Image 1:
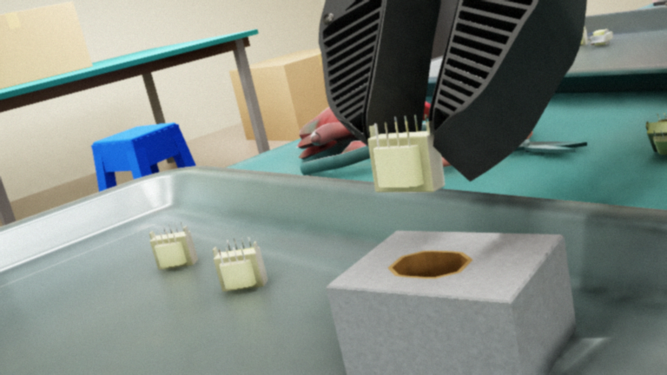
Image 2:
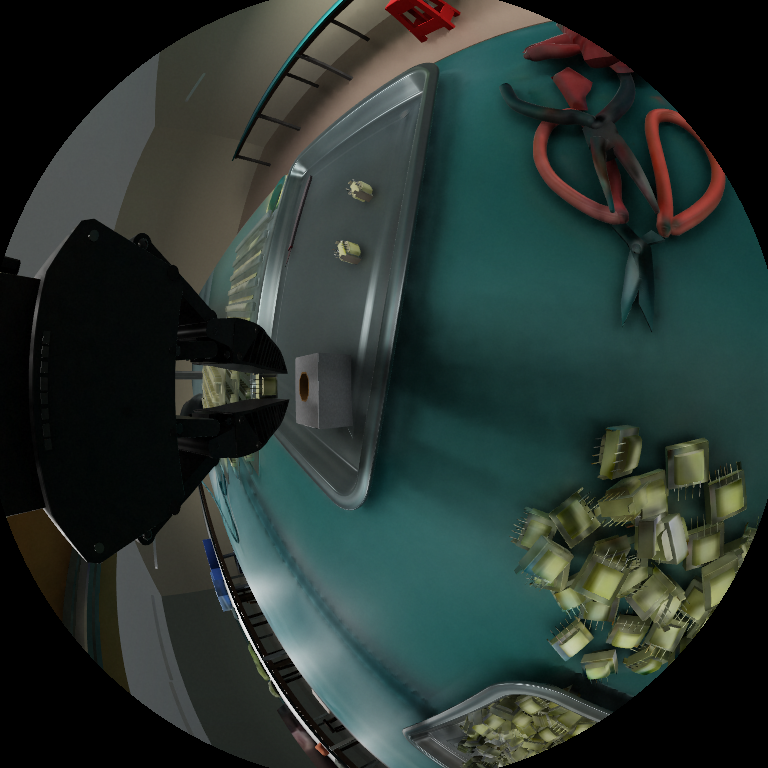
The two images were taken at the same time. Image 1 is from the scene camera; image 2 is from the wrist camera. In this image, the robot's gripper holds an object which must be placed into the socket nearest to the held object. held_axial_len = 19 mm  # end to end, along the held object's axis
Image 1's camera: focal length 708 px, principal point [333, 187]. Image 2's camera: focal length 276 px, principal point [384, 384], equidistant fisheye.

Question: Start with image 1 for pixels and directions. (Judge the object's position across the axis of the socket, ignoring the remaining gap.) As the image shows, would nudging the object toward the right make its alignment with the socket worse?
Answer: No
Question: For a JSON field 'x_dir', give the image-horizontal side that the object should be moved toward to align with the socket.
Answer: right
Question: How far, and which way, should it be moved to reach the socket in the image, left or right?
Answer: 1.3 mm right
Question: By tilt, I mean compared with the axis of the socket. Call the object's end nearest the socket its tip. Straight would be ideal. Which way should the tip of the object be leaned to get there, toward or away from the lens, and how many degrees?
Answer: Away from the lens, 4.5°
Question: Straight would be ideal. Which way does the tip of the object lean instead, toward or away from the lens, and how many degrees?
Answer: Toward the lens, 4.5°
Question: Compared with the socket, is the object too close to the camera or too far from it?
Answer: Too close
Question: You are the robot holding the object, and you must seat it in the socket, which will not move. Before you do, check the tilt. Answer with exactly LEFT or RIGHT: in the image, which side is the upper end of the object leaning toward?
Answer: RIGHT
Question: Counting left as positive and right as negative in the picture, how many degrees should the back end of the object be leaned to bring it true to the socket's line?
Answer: 3.3°
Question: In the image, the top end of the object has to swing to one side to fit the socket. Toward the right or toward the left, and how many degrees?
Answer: Toward the left, 3.3°
